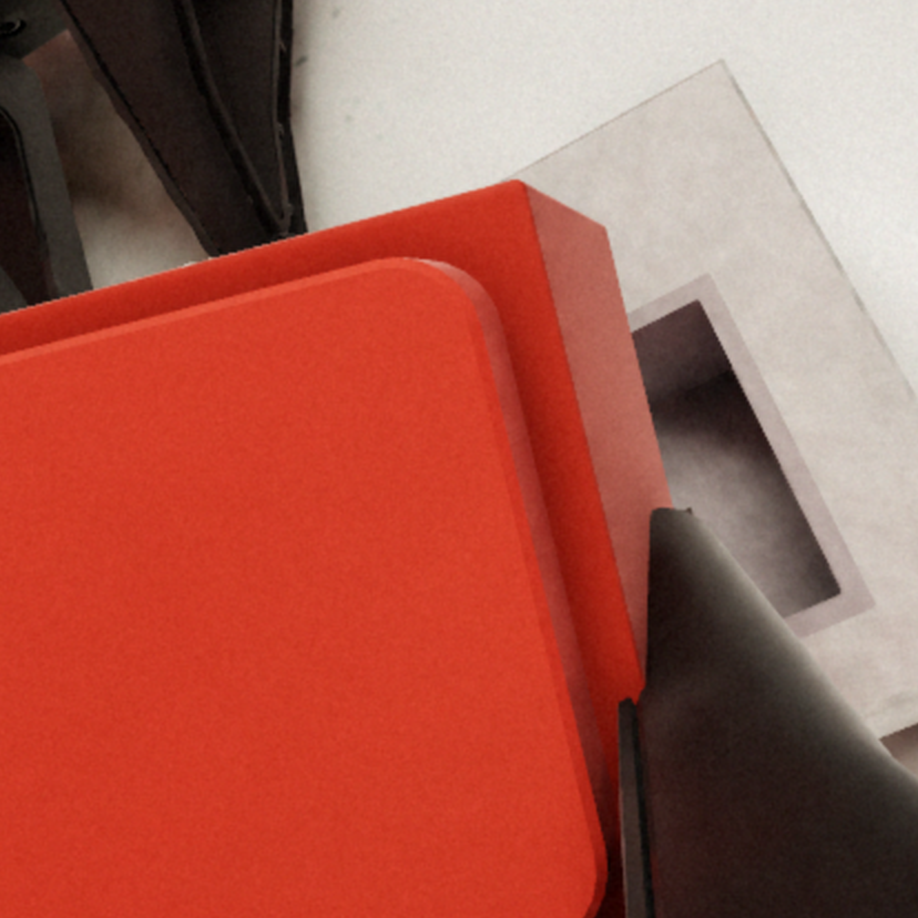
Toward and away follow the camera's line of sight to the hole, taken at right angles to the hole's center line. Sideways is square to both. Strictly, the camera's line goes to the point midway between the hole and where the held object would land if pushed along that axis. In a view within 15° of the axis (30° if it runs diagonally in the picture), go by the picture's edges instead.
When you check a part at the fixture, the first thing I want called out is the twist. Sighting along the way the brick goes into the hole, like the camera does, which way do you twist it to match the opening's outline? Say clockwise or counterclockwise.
counterclockwise
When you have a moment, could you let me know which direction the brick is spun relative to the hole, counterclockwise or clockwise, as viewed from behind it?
Clockwise
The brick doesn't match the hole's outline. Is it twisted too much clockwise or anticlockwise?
clockwise
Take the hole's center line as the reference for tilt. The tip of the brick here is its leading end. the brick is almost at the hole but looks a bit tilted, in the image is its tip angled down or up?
its tip is angled up.
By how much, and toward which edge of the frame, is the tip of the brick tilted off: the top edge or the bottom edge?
12.7° toward the top edge
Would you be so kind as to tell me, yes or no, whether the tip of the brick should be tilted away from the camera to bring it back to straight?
No
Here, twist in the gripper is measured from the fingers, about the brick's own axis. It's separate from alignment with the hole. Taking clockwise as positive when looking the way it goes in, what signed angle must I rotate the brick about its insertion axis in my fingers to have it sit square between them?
-12.5°
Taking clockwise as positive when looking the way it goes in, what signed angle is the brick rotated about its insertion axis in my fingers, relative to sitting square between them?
12.5°
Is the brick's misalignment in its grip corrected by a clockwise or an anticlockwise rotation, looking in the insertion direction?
Anticlockwise
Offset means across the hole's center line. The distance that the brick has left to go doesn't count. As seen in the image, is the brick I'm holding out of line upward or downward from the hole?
downward
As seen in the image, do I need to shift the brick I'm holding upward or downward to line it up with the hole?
upward
